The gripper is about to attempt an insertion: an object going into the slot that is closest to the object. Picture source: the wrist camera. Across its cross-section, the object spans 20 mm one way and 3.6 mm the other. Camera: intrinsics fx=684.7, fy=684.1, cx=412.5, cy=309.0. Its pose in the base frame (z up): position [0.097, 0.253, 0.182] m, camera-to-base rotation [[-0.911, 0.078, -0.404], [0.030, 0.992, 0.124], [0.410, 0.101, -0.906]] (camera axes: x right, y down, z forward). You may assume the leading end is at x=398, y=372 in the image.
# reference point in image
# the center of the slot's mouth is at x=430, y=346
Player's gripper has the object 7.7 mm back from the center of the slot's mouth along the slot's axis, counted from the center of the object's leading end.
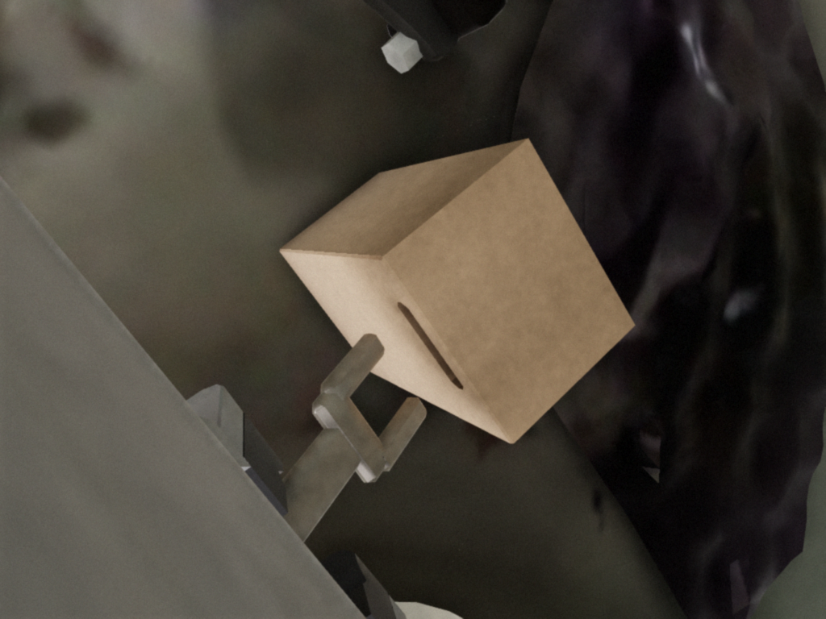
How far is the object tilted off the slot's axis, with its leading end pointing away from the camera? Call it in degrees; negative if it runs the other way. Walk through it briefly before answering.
If it were straight, the object would be seen about 79° from end-on
It's seen about 54° from end-on
Its tail end leans 79 - 54 = 25° closer to the camera, so its leading end points farther from the camera
Final answer: 25
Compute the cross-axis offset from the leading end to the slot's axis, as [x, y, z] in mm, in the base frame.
[-0.1, 0.2, 0.4]
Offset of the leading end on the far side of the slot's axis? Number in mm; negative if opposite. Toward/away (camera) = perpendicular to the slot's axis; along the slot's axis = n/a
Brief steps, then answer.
Leading end at x=398, y=372, slot at x=430, y=346
Gap along the axis ≈ 7.7 mm
Pushed straight in, it lands at x=429, y=345
Its miss has a component of 0.3 px farther from the camera
Scale that way ≈ 1.33 px/mm
Offset = 0.3 / 1.33 = 0.2 mm
Final answer: 0.2
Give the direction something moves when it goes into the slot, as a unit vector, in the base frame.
[-0.82, -0.57, 0.00]
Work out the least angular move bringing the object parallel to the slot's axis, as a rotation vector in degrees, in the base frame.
[-16, 23, 2]
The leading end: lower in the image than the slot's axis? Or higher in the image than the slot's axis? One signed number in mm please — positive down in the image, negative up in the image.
-0.3
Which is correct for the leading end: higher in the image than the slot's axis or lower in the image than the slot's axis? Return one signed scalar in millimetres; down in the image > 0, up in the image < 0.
-0.3
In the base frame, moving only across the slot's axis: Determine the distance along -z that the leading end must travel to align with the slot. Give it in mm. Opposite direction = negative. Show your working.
Move down in the image ≈ 0.3 mm, along [-0.52, 0.76, 0.40]
Move farther from the camera ≈ -0.3 mm, along [-0.23, 0.33, -0.92]
z: 0.3 × 0.4 + -0.3 × -0.92 = 0.4 mm
Final answer: -0.4
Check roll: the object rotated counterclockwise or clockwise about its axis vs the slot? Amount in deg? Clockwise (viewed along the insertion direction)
clockwise, 2°
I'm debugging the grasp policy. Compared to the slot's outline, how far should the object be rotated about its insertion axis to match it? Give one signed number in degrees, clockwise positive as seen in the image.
-2°
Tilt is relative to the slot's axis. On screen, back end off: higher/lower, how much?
Lower, 9°
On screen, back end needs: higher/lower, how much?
Higher, 9°
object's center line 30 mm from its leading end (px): x=303, y=497
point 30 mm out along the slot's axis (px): x=305, y=457
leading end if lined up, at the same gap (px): x=400, y=373
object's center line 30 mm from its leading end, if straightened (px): x=269, y=486
